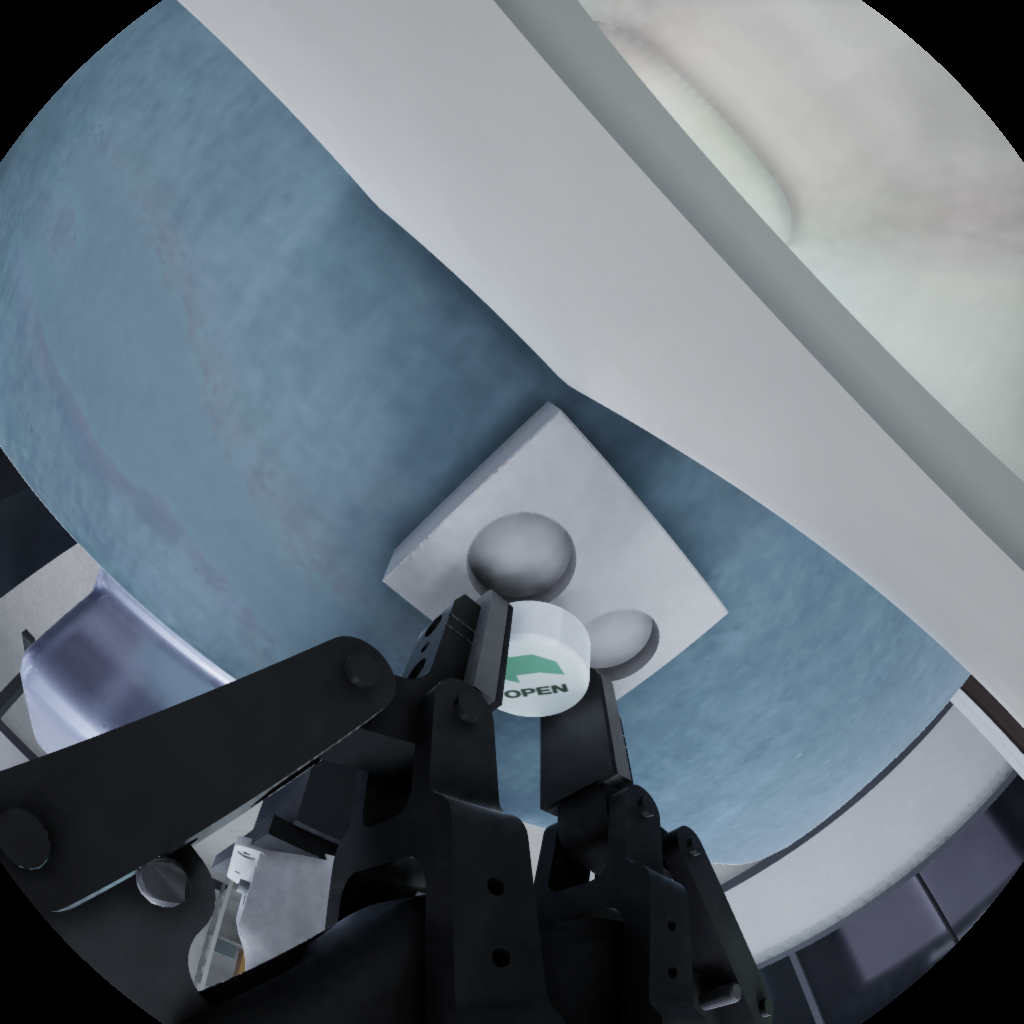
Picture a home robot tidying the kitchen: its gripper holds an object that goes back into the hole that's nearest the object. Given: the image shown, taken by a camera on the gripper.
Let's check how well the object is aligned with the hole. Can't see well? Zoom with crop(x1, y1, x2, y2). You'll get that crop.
crop(400, 500, 680, 780)
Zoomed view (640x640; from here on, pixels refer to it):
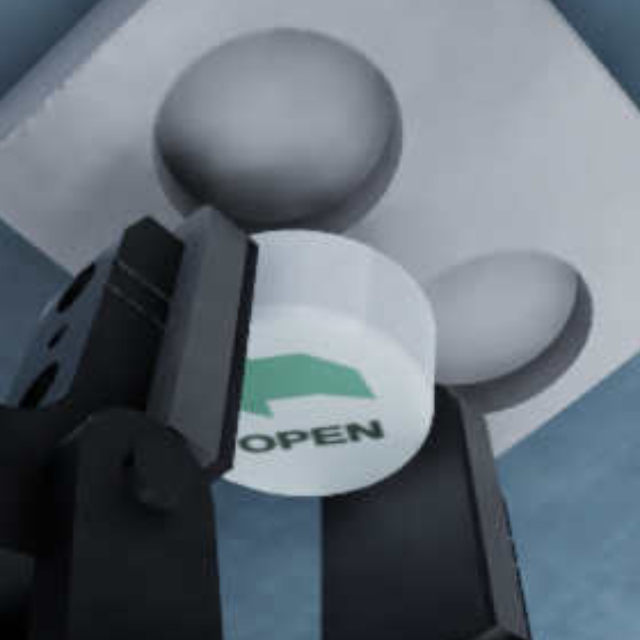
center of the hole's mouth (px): (278, 146)
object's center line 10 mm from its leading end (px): (294, 391)
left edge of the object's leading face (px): (177, 336)
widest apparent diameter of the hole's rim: 253 px
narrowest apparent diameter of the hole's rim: 222 px
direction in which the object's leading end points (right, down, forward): [0.14, -0.42, 0.90]
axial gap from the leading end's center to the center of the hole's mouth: 26.5 mm
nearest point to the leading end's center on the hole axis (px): (300, 252)
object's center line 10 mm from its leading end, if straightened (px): (313, 386)
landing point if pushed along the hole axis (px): (282, 219)
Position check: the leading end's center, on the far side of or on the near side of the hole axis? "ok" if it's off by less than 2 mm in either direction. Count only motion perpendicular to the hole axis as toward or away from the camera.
far side
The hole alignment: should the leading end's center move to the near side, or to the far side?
near side
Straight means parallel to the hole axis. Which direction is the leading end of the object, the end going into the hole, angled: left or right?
right
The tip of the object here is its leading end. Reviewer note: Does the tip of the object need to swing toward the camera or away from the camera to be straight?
The tip needs to swing 2° away from the camera.
